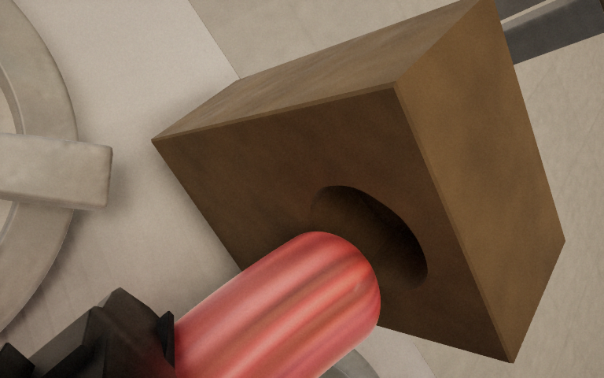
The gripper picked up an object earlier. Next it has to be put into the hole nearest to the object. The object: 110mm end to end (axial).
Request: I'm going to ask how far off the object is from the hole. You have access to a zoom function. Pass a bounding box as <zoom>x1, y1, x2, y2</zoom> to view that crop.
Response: <zoom>190, 98, 470, 378</zoom>
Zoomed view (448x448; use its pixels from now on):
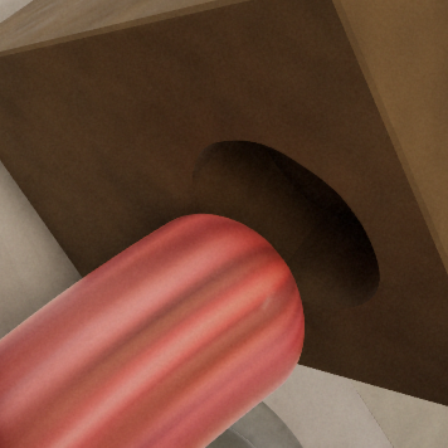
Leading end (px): (264, 246)
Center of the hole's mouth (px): (280, 227)
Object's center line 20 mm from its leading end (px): (165, 351)
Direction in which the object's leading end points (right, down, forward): [0.69, -0.65, 0.33]
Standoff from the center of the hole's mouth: 3.0 mm
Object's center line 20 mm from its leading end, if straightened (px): (179, 353)
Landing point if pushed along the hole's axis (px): (275, 231)

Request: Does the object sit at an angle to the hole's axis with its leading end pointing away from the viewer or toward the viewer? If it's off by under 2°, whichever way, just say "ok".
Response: Toward

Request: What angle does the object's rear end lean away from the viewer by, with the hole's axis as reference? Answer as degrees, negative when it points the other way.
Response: 12

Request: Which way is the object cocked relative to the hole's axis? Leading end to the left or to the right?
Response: Right

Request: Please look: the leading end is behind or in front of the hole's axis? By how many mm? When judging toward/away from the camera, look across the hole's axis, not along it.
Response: Behind, 1.6 mm

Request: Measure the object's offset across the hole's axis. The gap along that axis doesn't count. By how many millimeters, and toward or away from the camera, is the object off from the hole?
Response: 1.6 mm away from the camera.
